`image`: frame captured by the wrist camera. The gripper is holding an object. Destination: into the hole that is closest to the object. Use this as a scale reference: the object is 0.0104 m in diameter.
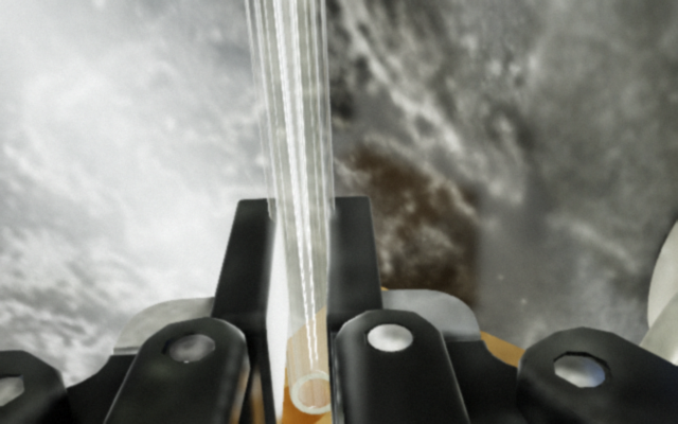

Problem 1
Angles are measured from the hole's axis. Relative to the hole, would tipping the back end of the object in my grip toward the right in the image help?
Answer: No
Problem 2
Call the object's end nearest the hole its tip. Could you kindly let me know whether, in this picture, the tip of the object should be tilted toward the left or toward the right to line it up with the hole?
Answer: The tip should be tilted toward the right.
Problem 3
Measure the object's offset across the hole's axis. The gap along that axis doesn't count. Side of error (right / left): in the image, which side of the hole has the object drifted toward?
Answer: Right
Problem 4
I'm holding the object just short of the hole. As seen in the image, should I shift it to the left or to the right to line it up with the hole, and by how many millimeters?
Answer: To the left, 3 mm
